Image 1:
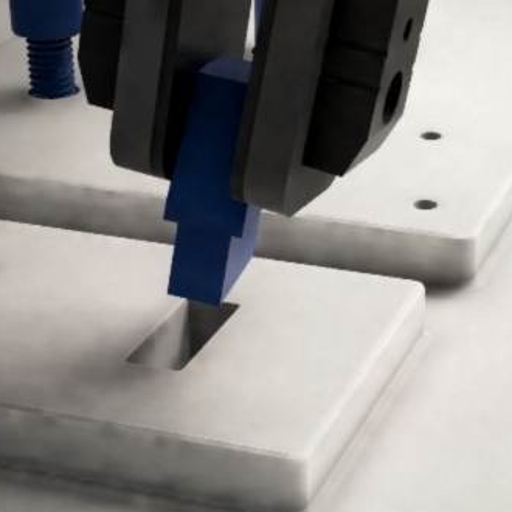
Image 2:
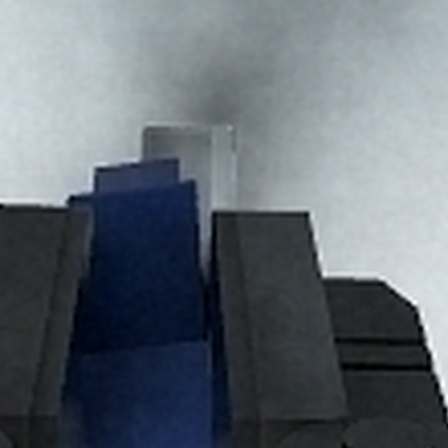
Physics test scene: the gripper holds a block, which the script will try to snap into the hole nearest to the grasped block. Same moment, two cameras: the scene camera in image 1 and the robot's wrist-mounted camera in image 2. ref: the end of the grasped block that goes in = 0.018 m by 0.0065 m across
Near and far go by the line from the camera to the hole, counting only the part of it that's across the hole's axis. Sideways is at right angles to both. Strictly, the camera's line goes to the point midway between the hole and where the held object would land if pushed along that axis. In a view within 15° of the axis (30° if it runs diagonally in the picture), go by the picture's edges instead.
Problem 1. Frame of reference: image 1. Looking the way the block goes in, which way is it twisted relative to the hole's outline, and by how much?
Counterclockwise, 9°
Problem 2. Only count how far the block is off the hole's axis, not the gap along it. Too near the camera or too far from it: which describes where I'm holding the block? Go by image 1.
Too near the camera.
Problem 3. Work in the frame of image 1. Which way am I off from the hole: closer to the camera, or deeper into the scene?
Closer to the camera.
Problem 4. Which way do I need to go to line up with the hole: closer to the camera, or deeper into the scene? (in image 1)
Deeper into the scene.
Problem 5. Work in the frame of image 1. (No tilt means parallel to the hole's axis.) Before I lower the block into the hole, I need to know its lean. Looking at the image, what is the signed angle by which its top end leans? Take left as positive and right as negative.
-10°
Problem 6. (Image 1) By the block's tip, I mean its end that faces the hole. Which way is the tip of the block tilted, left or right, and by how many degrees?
Left, 10 degrees
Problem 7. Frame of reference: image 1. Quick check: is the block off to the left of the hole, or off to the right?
It's off to the right.
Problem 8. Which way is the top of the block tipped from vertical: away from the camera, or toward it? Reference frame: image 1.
away
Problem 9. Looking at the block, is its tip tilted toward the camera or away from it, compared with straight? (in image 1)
toward
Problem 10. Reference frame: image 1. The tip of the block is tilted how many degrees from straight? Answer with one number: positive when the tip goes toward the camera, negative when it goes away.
+2°
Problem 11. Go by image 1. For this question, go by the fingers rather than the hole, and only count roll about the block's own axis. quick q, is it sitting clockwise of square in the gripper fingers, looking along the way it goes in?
no
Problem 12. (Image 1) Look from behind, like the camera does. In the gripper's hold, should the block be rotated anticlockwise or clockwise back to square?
It should be rotated clockwise by 9 degrees.
